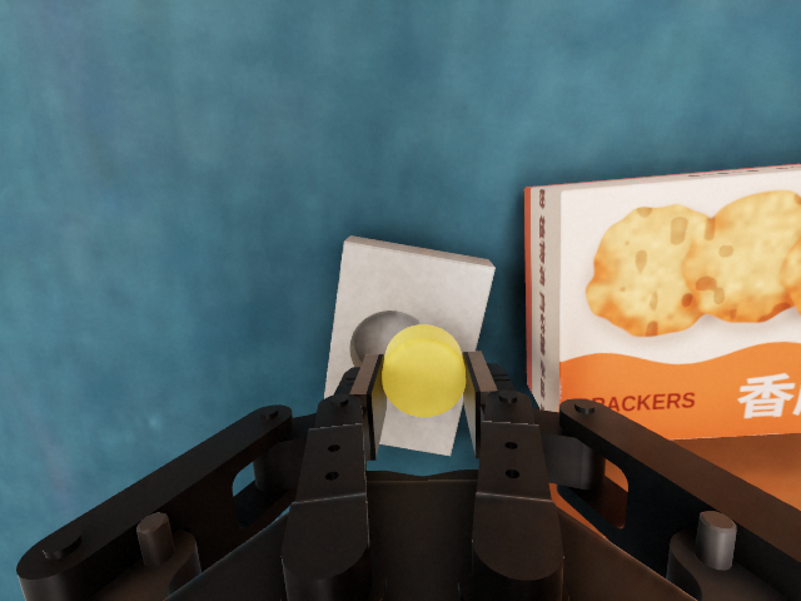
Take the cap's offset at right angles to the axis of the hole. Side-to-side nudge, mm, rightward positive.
-13.4 mm

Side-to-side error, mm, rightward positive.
13.4 mm

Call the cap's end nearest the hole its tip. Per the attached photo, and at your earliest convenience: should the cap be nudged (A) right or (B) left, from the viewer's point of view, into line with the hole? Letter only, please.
B

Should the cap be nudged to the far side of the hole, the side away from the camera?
Yes

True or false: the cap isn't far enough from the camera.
True

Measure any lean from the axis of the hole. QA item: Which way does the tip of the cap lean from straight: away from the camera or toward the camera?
The tip leans 3° away from the camera.

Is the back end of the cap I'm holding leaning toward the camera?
Yes.
